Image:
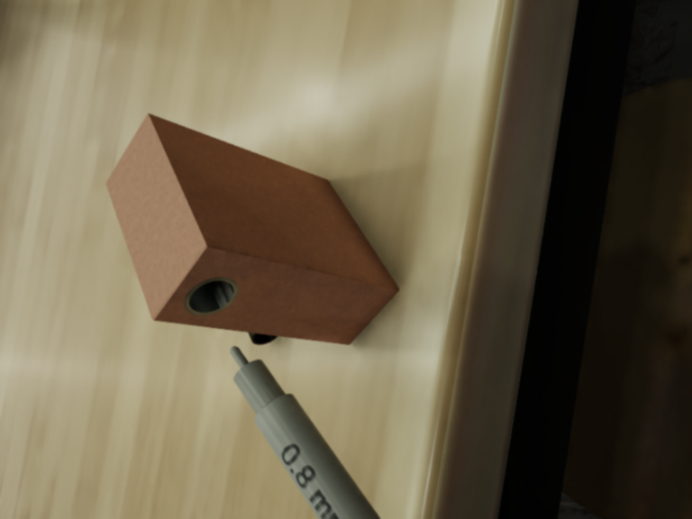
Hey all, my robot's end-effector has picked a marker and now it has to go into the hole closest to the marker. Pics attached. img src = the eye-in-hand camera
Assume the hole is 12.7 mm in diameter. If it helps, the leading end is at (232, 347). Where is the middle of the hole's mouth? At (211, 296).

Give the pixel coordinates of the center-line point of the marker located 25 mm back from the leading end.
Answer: (283, 422)
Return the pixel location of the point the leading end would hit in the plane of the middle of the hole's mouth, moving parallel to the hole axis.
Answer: (213, 302)
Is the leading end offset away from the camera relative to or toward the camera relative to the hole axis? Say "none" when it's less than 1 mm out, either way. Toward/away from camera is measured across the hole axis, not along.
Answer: Away
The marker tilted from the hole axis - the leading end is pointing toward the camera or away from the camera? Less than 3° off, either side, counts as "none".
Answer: Toward
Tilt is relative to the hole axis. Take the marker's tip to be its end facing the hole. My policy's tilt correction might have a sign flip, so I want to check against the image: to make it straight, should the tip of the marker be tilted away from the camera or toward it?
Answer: The tip should be tilted away from the camera.
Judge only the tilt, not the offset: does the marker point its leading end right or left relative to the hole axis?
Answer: Left
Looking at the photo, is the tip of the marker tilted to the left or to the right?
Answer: To the left.
